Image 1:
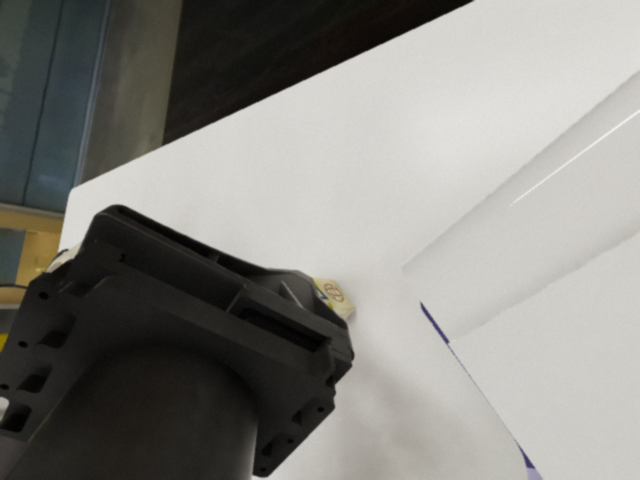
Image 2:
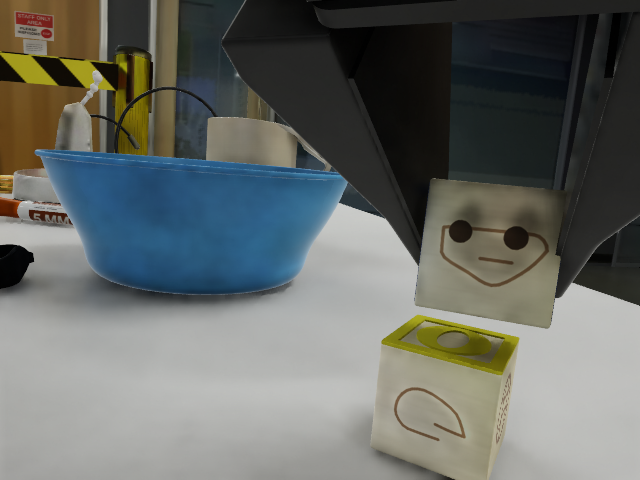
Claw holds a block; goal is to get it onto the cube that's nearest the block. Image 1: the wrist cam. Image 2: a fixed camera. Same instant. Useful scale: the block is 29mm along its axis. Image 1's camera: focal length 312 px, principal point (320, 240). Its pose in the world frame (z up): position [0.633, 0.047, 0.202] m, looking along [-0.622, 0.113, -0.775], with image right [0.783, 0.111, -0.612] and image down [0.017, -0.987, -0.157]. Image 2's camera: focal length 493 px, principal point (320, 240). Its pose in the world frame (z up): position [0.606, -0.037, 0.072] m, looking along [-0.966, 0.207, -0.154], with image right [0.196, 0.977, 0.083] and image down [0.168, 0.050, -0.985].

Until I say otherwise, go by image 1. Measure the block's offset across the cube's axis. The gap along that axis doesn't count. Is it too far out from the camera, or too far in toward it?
Too far in toward the camera, 6 mm.

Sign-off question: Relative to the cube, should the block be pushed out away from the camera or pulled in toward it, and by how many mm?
Out away from the camera, 6 mm

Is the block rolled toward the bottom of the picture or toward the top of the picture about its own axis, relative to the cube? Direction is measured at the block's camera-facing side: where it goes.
Up

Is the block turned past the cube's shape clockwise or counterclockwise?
counterclockwise

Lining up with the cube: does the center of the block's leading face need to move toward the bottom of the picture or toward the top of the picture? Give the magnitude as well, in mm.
Down, 2 mm

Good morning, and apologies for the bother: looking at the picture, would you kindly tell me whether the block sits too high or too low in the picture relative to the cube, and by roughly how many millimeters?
Too high, by 2 mm

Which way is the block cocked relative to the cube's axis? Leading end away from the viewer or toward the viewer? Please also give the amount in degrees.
Toward, 3 degrees

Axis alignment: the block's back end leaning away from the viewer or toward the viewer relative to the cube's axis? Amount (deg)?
Away, 3 degrees

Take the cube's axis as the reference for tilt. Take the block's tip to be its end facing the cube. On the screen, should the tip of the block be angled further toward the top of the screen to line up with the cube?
Yes

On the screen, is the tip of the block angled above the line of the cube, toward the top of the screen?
No

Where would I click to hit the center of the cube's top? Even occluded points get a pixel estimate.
(309, 306)

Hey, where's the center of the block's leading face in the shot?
(306, 303)

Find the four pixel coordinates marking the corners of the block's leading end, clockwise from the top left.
(305, 273), (330, 300), (307, 336), (284, 306)

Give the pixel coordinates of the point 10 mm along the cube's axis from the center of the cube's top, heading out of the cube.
(299, 306)

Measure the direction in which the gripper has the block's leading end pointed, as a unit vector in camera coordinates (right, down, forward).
[0.65, 0.19, 0.74]

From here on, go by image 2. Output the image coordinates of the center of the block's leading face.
(480, 305)

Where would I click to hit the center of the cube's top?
(453, 338)

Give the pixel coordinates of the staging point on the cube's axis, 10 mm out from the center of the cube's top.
(458, 301)

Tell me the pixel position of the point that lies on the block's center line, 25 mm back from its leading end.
(494, 204)

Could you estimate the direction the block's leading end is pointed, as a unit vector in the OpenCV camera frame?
[-0.11, 0.99, 0.09]

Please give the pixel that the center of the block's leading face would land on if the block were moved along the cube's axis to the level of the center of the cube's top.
(474, 347)

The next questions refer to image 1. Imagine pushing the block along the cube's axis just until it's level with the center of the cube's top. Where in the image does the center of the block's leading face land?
(316, 303)
